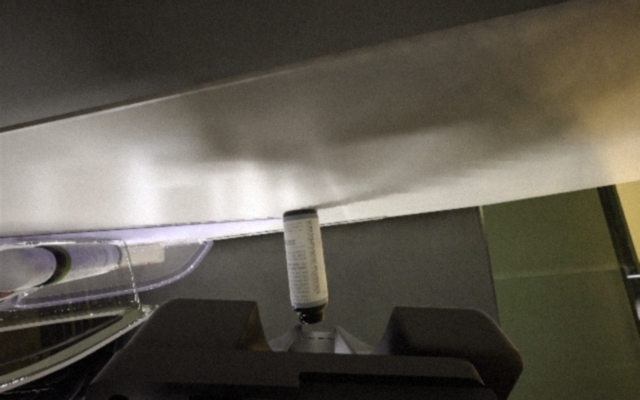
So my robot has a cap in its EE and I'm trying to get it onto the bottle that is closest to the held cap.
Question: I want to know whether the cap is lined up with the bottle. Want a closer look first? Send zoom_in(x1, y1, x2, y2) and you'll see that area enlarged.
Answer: zoom_in(260, 290, 360, 390)
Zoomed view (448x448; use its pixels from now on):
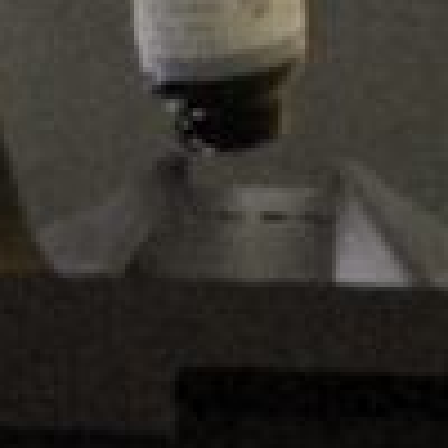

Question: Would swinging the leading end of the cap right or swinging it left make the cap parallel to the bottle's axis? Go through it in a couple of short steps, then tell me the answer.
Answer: Leading end at [261, 189]
10 mm back along its center line: [258, 274]
If it were straight, that would be at [269, 265]
The difference has a component of 12.6 px left
At about 7.33 px/mm, that's 12.6 / 7.33 = 1.7 mm
Its tail end leans asin(1.7 / 10) = 10° that way, so its leading end points right
So: left

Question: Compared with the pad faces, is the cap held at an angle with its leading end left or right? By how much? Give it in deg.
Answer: 0 degrees

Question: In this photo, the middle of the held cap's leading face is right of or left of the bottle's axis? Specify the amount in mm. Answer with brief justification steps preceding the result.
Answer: Leading end at [261, 189], bottle at [232, 130]
Gap along the axis ≈ 7.6 mm
Pushed straight on, it lands at [254, 132]
Its miss has a component of 21.5 px right
Scale that way ≈ 7.08 px/mm
Offset = 21.5 / 7.08 = 3.0 mm
So: right, 3.0 mm

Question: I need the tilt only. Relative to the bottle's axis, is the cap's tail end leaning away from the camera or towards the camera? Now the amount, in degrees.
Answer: towards, 23 degrees

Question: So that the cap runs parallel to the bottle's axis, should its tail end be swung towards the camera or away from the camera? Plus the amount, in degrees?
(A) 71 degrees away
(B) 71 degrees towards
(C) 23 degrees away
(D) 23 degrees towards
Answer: C
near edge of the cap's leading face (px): [267, 187]
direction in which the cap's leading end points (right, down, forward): [0.04, -0.86, 0.51]
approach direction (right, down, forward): [-0.12, -0.98, 0.13]
